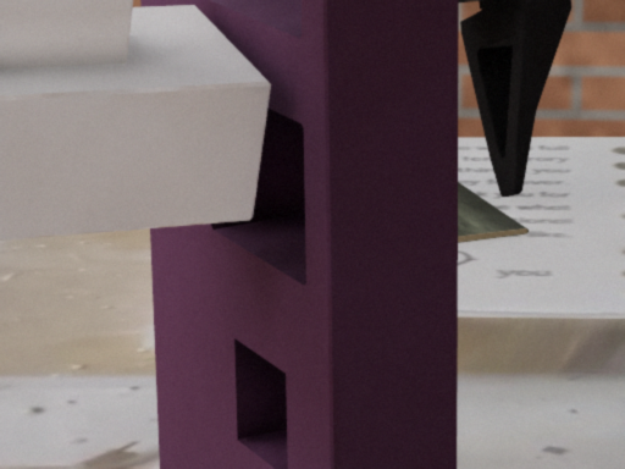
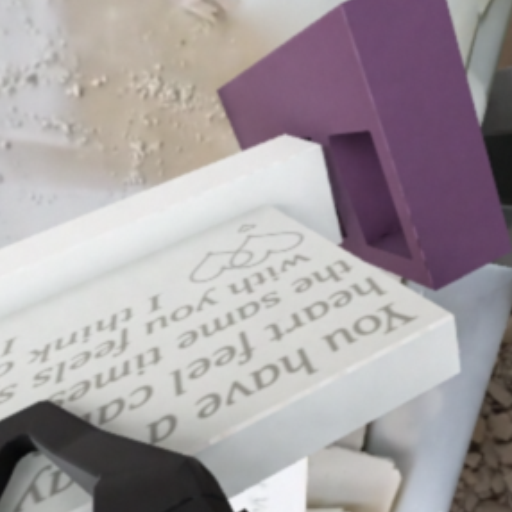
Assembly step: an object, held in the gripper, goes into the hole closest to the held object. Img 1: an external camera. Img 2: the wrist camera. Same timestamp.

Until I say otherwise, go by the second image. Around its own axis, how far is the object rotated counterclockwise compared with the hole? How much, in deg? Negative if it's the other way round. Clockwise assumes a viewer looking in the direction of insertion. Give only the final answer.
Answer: -11

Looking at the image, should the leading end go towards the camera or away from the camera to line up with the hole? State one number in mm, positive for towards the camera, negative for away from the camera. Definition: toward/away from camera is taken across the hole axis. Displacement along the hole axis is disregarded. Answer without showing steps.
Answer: -17

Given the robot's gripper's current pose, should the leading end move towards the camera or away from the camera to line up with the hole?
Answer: Away

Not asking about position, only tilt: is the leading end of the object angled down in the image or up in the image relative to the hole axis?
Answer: Down

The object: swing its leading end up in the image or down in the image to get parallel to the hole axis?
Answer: Up

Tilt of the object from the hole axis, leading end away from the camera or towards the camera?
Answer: Away
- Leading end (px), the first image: (224, 110)
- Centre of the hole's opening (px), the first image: (255, 179)
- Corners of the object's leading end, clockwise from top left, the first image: (196, 3), (273, 82), (253, 221), (180, 135)
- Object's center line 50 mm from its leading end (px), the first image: (21, 122)
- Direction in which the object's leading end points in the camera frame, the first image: [0.90, -0.08, 0.42]
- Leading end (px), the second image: (314, 187)
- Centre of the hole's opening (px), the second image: (315, 187)
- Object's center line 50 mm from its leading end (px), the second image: (215, 230)
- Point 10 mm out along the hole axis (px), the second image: (297, 196)
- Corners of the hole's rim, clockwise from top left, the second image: (284, 140), (310, 137), (348, 238), (319, 228)
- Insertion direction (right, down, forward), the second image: [0.89, -0.44, 0.12]
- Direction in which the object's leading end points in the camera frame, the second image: [0.89, -0.42, 0.21]
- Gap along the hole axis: 6 mm
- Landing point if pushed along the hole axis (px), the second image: (325, 182)
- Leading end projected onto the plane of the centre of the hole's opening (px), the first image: (246, 107)
